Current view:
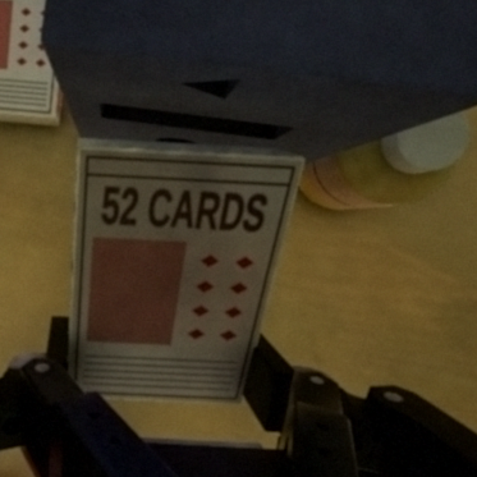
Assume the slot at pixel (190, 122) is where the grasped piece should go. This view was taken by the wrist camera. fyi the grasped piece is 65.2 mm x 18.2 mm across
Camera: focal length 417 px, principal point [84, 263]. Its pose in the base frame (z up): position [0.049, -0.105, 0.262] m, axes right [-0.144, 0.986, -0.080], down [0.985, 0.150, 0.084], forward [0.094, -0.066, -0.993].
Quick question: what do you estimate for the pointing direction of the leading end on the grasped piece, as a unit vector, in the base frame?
[-0.95, -0.06, 0.32]
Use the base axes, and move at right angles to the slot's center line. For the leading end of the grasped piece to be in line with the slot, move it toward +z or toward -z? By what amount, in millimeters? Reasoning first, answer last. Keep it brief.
Move to the right ≈ 0.5 mm, along [0.00, 0.99, 0.13]
Move further from the camera ≈ 27.6 mm, along [0.00, 0.13, -0.99]
z: 0.5 × 0.13 + 27.6 × -0.99 = -27.3 mm
Answer: 27.3 mm -z
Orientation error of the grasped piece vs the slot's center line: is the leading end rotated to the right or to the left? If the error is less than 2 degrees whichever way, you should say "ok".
ok
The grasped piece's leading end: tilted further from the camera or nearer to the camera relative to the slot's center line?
Nearer
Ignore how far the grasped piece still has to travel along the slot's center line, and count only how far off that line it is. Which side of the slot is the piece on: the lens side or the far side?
the lens side
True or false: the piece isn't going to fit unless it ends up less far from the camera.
False
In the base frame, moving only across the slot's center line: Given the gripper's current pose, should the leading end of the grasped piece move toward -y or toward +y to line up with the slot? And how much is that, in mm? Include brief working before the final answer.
Move to the right ≈ 0.5 mm, along [0.00, 0.99, 0.13]
Move further from the camera ≈ 27.6 mm, along [0.00, 0.13, -0.99]
y: 0.5 × 0.99 + 27.6 × 0.13 = 4.1 mm
Answer: 4.1 mm +y
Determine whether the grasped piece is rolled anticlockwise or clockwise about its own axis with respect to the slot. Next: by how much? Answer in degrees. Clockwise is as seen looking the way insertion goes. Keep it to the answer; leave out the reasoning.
6 degrees clockwise
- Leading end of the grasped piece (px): [185, 147]
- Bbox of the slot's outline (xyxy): [99, 102, 295, 139]
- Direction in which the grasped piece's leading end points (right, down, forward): [0.05, -0.91, -0.40]
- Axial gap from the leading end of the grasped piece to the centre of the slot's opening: 14.6 mm
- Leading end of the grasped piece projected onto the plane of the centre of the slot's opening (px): [193, 97]
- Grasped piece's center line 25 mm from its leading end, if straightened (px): [171, 229]
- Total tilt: 19 degrees
